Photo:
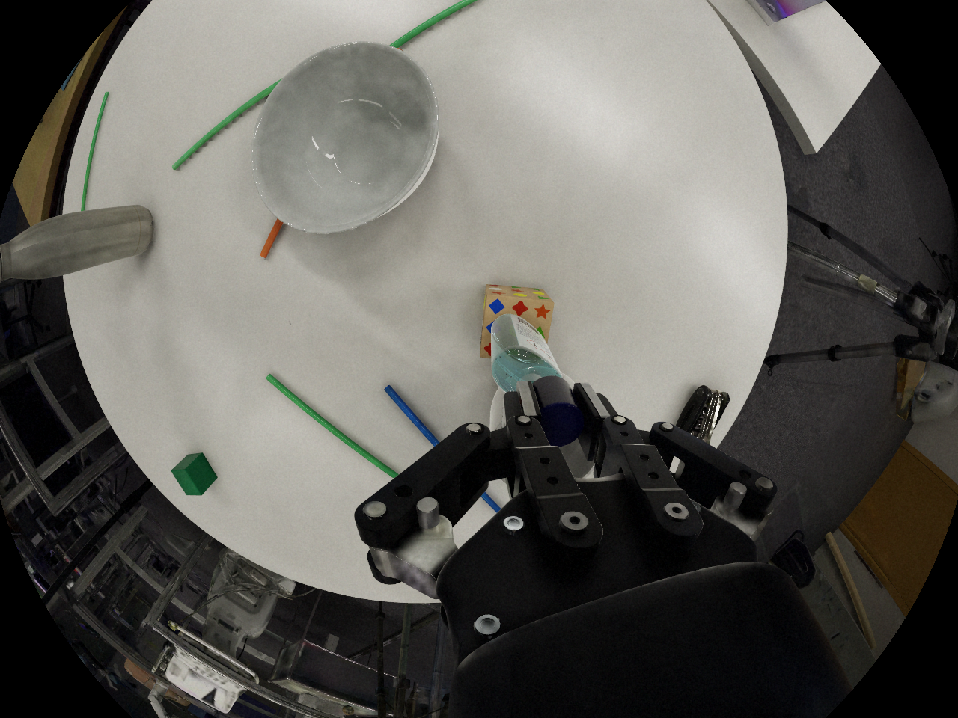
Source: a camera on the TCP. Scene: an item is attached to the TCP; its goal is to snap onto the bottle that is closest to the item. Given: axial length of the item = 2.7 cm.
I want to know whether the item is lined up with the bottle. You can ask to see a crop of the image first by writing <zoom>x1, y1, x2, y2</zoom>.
<zoom>490, 320, 600, 430</zoom>
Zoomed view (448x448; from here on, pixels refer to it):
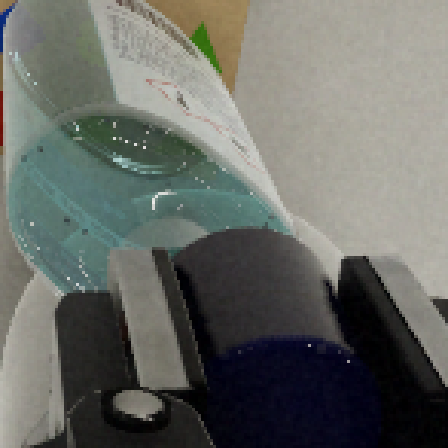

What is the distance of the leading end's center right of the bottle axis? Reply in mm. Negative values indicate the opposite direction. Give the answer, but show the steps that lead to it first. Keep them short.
Leading end at [239, 310], bottle at [168, 269]
Gap along the axis ≈ 19.1 mm
Pushed straight on, it lands at [216, 247]
Its miss has a component of 52.7 px right
Scale that way ≈ 7.31 px/mm
Offset = 52.7 / 7.31 = 7.2 mm
=> 7.2

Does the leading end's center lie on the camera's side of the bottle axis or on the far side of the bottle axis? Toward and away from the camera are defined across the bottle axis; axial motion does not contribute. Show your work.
Leading end at [239, 310], bottle at [168, 269]
Gap along the axis ≈ 19.1 mm
Pushed straight on, it lands at [216, 247]
Its miss has a component of 6.5 px towards the camera
Scale that way ≈ 6.58 px/mm
Offset = 6.5 / 6.58 = 1.0 mm
=> Camera's side
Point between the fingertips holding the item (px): [242, 329]
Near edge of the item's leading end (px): [215, 230]
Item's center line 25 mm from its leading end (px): [275, 427]
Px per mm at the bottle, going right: 7.3
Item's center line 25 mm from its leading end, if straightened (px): [275, 414]
